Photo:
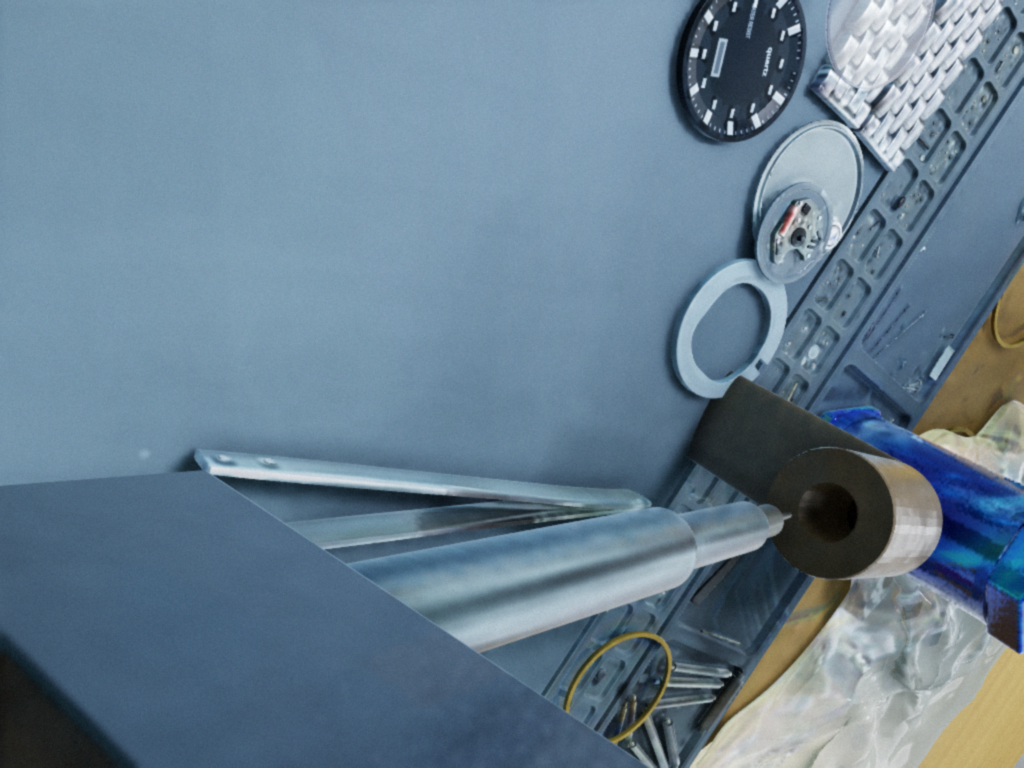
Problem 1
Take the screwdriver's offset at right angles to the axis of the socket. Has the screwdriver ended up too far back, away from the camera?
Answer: Yes

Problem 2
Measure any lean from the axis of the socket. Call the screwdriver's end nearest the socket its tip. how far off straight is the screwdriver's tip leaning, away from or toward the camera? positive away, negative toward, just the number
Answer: +2°

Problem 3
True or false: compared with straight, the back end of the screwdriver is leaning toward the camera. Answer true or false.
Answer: true

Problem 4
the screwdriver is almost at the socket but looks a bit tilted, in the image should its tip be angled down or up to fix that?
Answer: its tip should be angled down.

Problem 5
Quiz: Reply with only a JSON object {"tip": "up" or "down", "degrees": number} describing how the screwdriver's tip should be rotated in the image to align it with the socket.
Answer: {"tip": "down", "degrees": 7}

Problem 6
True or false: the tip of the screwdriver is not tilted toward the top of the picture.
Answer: False

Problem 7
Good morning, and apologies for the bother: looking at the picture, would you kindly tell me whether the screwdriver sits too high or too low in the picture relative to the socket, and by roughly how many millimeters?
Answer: Too low, by 1 mm

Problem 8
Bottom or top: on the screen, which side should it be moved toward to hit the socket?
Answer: top

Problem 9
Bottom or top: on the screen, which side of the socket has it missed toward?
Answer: bottom
